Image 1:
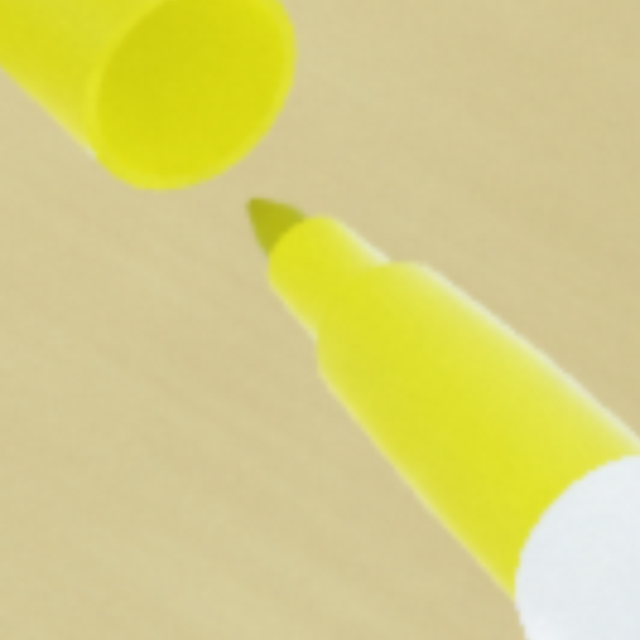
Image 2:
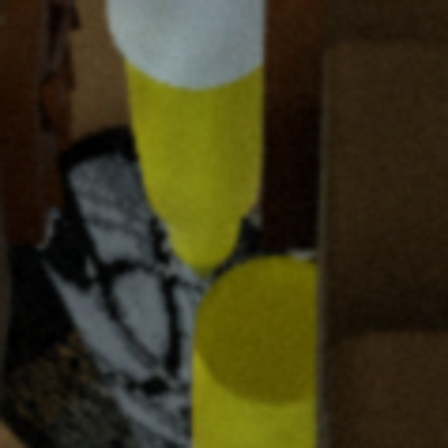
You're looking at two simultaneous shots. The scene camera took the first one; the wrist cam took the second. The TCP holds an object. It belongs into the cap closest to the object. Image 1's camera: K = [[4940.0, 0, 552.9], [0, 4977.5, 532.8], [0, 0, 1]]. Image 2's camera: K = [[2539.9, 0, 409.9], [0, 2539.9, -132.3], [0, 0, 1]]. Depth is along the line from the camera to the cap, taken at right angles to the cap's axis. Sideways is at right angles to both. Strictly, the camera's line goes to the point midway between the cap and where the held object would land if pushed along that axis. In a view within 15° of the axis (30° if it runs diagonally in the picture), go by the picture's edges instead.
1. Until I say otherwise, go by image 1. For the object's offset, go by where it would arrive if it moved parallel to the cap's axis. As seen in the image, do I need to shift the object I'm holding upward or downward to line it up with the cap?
upward

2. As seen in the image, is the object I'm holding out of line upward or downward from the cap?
downward

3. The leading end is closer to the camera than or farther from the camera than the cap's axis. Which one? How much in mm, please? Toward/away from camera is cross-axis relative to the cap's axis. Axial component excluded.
6.0 mm farther

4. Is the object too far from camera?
Yes

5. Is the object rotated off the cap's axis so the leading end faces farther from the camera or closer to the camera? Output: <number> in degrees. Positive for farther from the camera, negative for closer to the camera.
-0.4
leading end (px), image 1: (254, 205)
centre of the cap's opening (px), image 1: (191, 83)
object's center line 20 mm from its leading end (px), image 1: (443, 389)
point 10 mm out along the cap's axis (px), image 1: (281, 171)
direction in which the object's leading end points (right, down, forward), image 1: [-0.54, -0.52, 0.66]
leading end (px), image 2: (204, 273)
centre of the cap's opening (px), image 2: (277, 329)
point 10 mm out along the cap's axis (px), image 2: (279, 268)
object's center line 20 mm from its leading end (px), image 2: (201, 141)
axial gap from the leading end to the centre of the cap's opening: 3.8 mm
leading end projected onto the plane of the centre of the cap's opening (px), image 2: (204, 296)
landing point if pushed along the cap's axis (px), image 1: (220, 171)
